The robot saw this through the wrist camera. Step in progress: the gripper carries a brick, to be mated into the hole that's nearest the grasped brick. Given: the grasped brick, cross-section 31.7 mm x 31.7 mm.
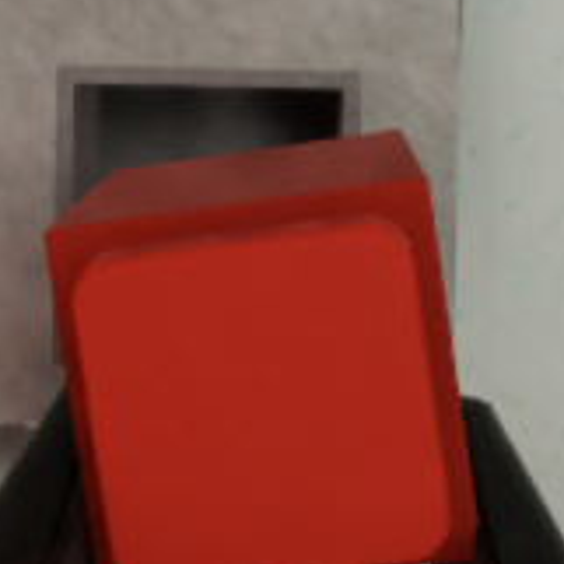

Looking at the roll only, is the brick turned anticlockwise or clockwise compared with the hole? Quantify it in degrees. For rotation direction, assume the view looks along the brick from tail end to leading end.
anticlockwise, 10°
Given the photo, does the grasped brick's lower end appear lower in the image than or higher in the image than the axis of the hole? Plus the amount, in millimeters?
lower, 4.8 mm
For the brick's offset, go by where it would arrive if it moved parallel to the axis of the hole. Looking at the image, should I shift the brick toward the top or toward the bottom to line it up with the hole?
Shift it toward the top of the image.
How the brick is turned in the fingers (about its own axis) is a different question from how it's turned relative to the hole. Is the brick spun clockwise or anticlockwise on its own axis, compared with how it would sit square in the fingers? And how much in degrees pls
anticlockwise, 10°
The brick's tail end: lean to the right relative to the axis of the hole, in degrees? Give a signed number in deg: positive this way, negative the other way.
-1
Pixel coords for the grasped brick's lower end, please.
(277, 293)
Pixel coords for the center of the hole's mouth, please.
(205, 220)
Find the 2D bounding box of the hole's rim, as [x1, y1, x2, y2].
[70, 83, 343, 356]
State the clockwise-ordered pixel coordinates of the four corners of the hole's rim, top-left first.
(74, 83), (343, 89), (336, 356), (70, 348)
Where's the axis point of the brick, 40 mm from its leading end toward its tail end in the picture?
(261, 401)
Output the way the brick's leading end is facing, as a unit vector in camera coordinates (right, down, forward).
[0.05, -0.05, 1.00]
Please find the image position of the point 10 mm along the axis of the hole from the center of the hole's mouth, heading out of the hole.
(199, 234)
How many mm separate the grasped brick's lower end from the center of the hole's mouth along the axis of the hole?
Hard to tell when looking along the axis: about 16 to 34 mm. A look from the side would settle it.
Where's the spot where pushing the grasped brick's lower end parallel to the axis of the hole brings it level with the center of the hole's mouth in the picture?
(280, 259)
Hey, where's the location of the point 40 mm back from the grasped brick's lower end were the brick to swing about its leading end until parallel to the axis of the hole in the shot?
(267, 400)
